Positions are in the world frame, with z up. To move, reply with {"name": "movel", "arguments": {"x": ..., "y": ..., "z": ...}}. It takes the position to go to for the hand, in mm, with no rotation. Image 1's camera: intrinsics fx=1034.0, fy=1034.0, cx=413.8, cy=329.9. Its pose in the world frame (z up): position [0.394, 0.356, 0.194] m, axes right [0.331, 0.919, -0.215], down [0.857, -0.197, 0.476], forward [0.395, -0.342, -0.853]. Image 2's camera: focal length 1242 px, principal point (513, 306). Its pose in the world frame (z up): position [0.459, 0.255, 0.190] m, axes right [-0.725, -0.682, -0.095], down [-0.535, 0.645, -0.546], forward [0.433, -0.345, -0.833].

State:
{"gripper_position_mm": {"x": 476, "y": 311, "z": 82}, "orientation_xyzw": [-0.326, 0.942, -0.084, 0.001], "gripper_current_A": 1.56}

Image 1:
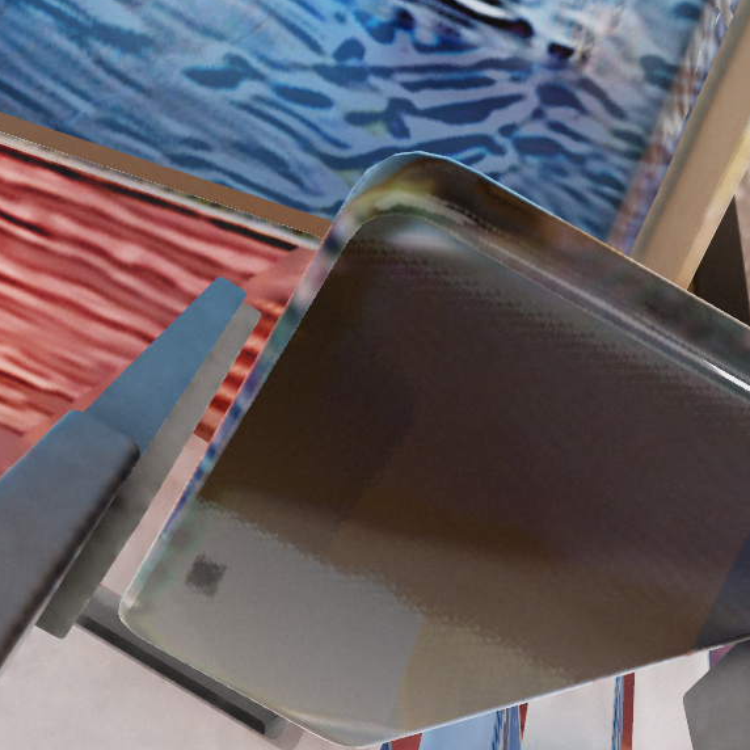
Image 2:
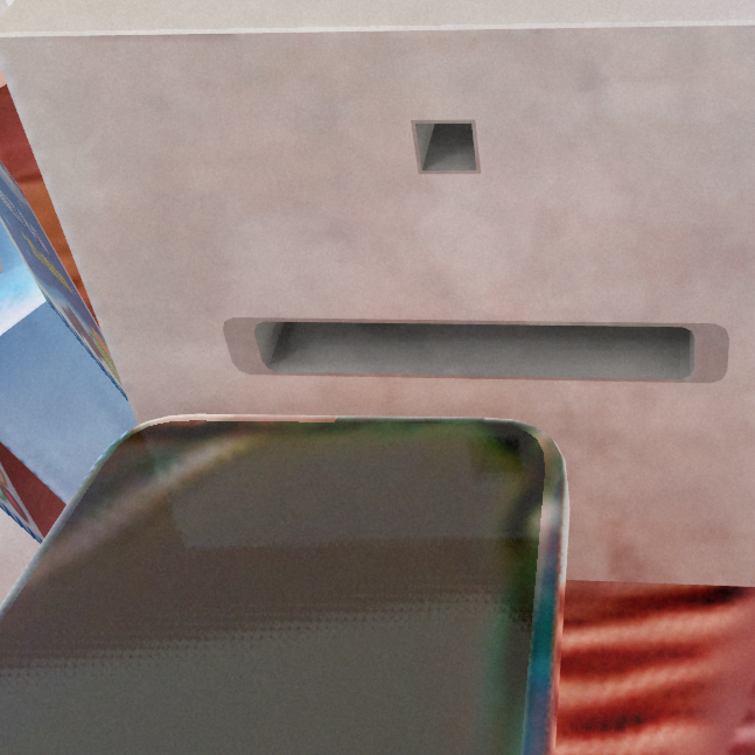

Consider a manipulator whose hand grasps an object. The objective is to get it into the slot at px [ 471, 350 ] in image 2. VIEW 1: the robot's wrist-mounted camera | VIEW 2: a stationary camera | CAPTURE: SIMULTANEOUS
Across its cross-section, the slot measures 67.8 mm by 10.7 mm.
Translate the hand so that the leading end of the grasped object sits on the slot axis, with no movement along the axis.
{"name": "movel", "arguments": {"x": 464, "y": 303, "z": 78}}
